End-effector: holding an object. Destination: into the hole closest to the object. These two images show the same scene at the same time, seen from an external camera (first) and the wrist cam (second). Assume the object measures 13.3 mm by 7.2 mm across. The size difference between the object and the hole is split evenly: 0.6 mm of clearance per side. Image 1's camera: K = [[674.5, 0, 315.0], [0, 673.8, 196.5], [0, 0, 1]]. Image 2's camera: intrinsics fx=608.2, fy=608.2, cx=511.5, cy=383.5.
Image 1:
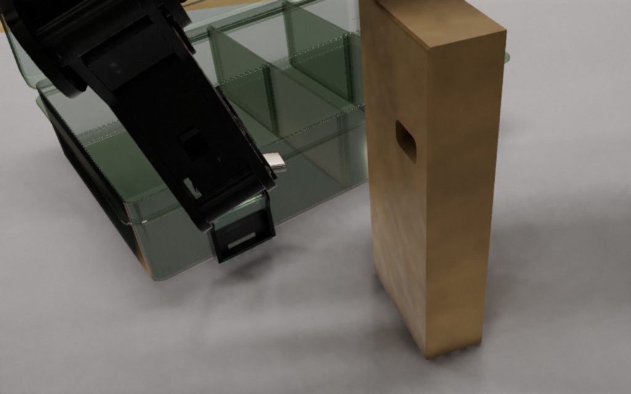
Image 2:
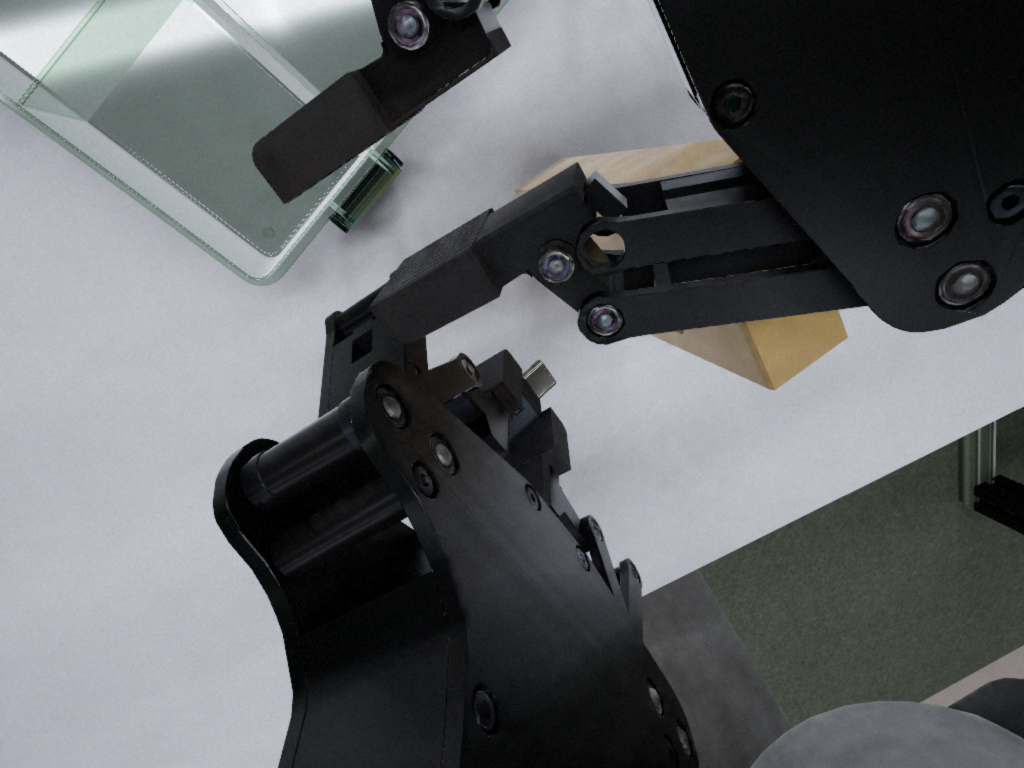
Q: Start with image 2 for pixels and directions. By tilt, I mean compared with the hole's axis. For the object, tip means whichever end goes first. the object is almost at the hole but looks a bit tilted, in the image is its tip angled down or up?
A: its tip is angled up.
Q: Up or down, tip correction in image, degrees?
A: Down 7.6°
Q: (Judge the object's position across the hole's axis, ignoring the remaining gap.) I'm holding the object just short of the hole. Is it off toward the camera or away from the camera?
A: It's off toward the camera.
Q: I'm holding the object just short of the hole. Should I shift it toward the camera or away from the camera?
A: I should shift it away from the camera.
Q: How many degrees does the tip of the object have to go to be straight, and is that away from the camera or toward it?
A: 8.2°, toward the camera
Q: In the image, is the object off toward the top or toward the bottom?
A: Top
